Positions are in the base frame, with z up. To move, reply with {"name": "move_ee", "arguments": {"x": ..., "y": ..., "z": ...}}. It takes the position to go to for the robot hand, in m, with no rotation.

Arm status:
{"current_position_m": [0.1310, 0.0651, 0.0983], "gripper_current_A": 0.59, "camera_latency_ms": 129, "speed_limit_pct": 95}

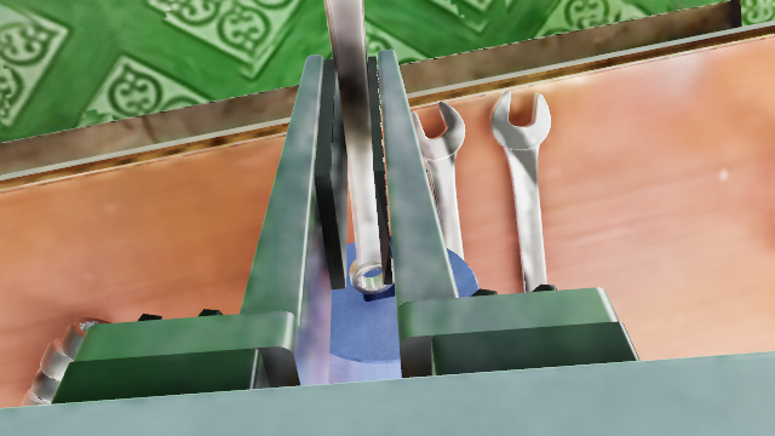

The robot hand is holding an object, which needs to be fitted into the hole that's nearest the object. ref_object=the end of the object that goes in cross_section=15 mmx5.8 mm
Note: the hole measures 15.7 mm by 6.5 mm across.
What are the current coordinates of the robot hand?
[0.1310, 0.0651, 0.0983]

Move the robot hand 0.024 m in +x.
{"name": "move_ee", "arguments": {"x": 0.1550, "y": 0.0651, "z": 0.0983}}
